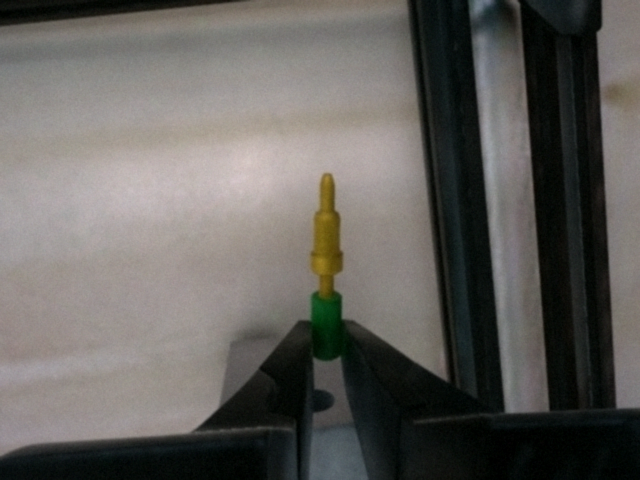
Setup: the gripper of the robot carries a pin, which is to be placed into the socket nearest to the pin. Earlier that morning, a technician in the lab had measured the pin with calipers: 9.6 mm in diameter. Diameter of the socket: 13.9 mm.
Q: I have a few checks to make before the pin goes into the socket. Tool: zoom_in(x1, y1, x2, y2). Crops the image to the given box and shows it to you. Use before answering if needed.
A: zoom_in(190, 210, 440, 460)
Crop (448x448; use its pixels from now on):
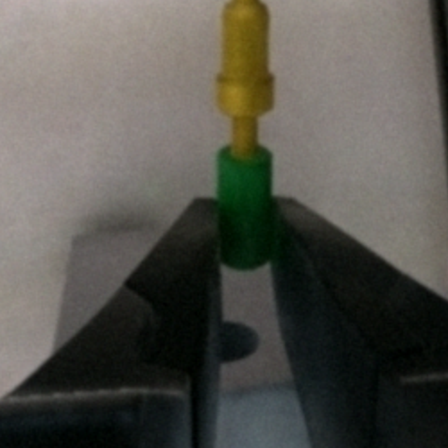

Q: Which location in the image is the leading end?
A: (243, 255)

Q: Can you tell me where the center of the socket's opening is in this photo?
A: (222, 340)

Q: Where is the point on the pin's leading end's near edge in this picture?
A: (244, 273)

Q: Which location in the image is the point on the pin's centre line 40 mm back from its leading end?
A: (245, 37)

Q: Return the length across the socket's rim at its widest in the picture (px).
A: 76 px

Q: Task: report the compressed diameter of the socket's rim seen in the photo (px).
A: 42 px

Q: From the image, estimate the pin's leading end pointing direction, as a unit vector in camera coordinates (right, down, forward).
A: [0.00, 0.96, 0.29]

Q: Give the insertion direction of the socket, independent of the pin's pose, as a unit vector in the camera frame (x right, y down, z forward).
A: [0.01, 1.00, 0.09]

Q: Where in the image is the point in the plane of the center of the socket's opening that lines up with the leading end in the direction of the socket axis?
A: (244, 351)

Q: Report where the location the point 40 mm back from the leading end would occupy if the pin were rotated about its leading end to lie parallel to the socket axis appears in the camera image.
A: (240, 29)

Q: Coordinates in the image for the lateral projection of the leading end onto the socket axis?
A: (220, 248)

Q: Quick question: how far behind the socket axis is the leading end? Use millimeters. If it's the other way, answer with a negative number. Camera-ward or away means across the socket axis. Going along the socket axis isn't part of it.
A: -3

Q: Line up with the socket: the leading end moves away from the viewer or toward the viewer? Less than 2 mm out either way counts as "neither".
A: Away

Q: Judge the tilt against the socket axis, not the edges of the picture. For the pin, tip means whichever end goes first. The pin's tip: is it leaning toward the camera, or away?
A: away
